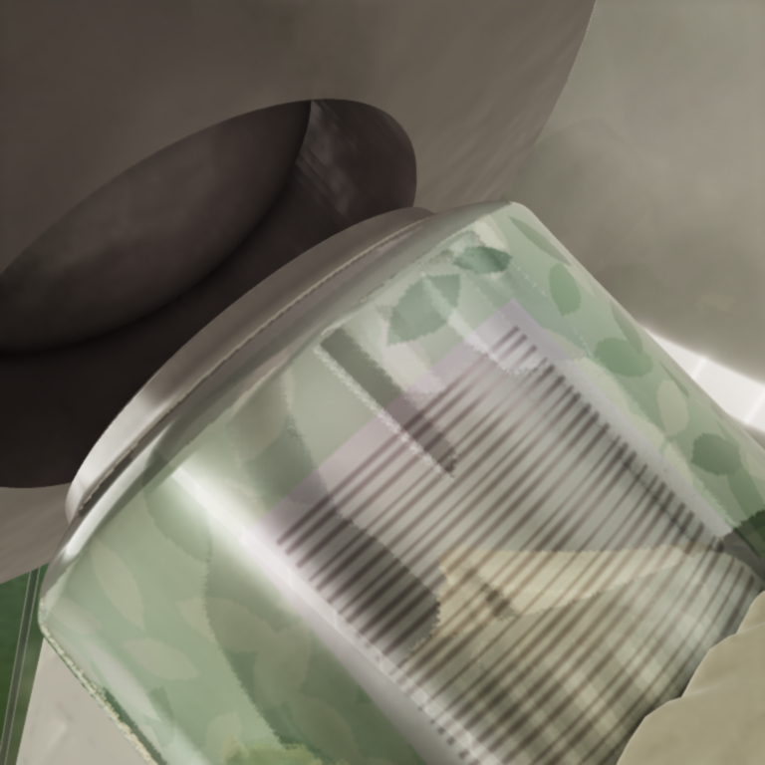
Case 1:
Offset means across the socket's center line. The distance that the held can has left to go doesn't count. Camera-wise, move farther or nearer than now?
Farther
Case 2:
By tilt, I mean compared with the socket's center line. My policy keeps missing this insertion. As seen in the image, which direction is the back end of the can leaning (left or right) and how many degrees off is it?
Right, 2.8 degrees
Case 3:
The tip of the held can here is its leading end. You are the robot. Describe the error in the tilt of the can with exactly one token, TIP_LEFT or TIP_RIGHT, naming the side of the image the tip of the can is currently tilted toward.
TIP_LEFT
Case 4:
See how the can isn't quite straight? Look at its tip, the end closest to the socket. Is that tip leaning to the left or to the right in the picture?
Left
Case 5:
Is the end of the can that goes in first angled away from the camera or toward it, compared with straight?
toward
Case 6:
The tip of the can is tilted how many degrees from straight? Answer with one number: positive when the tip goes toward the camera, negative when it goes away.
+5.1°
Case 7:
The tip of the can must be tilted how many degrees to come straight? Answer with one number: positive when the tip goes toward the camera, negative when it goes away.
-5.1°
